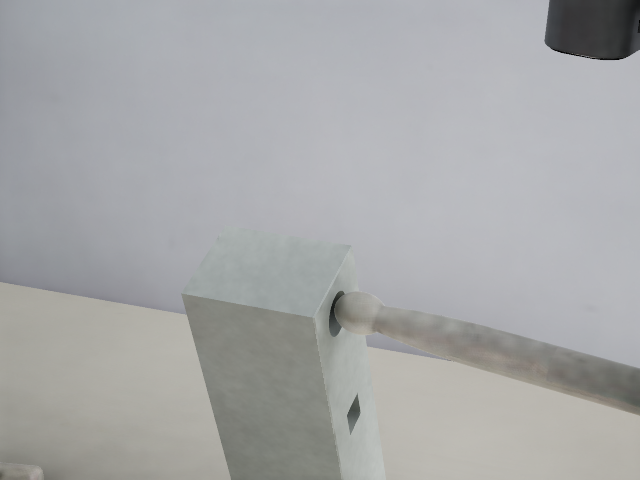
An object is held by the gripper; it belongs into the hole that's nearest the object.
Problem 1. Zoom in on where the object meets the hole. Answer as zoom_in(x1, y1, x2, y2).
zoom_in(290, 220, 470, 400)
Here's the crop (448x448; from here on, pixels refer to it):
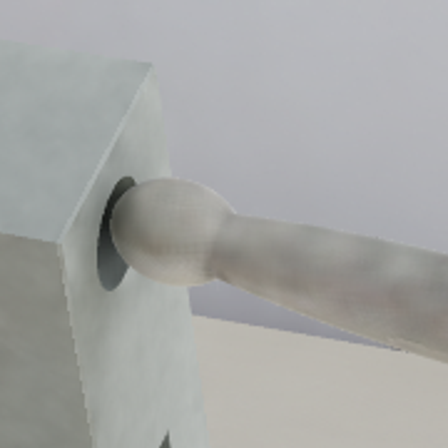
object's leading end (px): (115, 214)
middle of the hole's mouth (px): (118, 233)
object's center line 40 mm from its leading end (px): (380, 289)
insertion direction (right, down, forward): [-0.92, -0.15, 0.35]
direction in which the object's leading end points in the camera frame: [-0.88, -0.23, 0.42]
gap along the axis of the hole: 0.5 mm
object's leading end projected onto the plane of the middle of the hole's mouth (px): (111, 214)
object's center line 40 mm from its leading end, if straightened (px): (392, 264)
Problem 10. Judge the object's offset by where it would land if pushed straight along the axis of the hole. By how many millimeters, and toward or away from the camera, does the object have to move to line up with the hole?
4.4 mm away from the camera.
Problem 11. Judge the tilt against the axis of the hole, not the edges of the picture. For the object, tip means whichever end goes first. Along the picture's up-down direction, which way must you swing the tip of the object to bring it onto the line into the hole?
Downward
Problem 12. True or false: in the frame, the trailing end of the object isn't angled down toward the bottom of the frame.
False
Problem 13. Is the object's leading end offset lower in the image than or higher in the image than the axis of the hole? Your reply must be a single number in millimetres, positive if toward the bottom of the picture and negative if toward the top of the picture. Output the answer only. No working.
-2.5
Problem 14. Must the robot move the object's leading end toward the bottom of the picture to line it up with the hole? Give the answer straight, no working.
yes
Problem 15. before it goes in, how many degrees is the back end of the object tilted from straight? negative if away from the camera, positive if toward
+4°
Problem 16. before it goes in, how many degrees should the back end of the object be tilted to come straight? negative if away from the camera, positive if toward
-4°
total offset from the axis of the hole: 5.1 mm
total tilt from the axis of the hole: 7 deg
